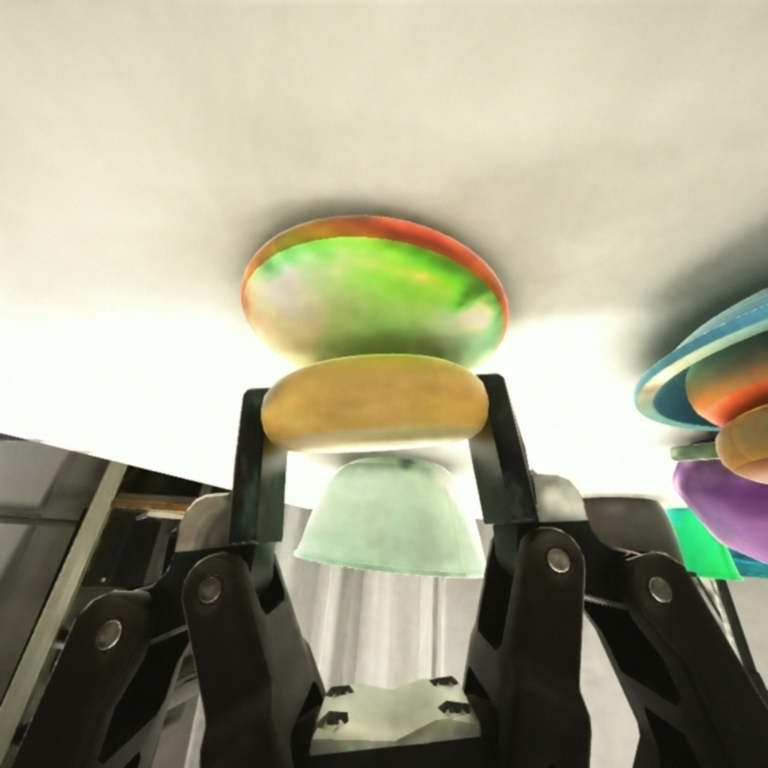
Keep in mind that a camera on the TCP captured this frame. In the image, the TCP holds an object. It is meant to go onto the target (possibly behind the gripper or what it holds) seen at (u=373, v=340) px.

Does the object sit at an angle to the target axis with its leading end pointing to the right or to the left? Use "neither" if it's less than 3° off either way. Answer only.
left
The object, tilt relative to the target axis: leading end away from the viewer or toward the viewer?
toward
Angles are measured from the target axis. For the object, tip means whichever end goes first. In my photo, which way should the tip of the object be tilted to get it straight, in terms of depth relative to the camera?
Away from the camera
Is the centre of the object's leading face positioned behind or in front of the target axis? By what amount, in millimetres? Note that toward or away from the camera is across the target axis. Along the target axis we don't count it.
behind, 6.4 mm
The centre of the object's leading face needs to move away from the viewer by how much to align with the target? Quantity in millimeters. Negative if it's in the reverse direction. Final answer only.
-6.4
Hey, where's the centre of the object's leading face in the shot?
(375, 381)
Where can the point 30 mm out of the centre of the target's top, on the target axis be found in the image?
(364, 441)
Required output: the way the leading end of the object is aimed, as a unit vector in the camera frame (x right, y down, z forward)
[-0.07, -0.97, 0.23]
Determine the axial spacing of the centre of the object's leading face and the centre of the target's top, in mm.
10.0 mm
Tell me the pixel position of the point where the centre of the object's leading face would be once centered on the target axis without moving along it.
(371, 370)
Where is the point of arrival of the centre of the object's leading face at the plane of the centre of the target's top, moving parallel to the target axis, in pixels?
(377, 352)
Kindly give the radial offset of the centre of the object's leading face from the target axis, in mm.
6.5 mm
